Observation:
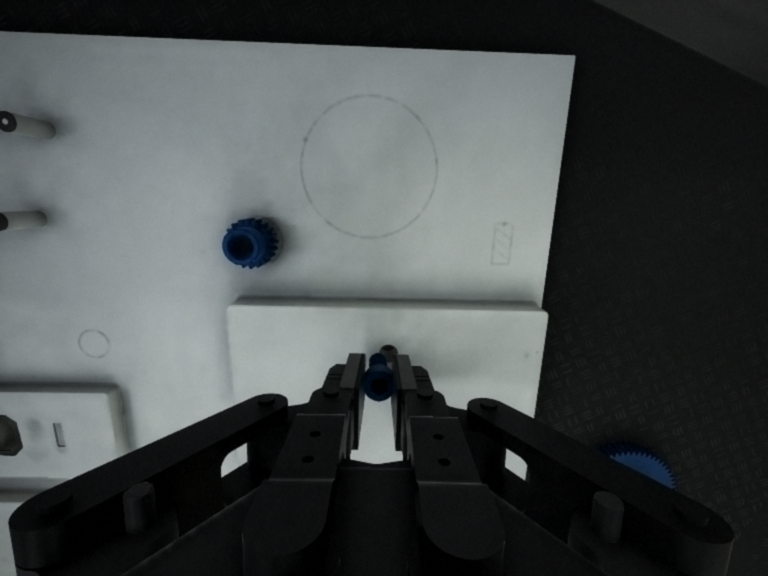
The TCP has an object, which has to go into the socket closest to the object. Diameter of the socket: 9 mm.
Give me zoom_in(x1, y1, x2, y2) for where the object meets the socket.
zoom_in(330, 330, 430, 430)
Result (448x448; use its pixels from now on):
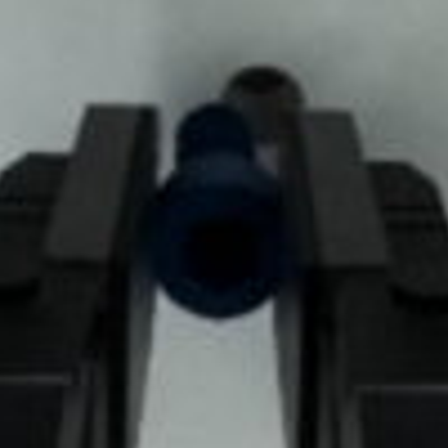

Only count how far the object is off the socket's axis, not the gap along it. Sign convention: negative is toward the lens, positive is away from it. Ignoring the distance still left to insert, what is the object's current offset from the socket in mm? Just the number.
2.3

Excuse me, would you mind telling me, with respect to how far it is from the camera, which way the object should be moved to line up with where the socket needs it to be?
Nearer the camera
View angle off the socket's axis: 24°
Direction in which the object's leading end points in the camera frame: [-0.04, -0.15, 0.99]
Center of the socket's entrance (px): x=261, y=106

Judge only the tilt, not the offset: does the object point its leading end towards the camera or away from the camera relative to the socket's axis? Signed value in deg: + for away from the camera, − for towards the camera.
5

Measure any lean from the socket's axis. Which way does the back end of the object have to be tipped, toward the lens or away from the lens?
Away from the lens
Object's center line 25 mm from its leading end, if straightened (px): x=216, y=257
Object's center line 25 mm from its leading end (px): x=219, y=234
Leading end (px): x=214, y=139

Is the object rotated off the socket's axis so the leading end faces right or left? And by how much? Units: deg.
Left, 1°
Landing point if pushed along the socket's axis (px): x=214, y=129
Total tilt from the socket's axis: 5°
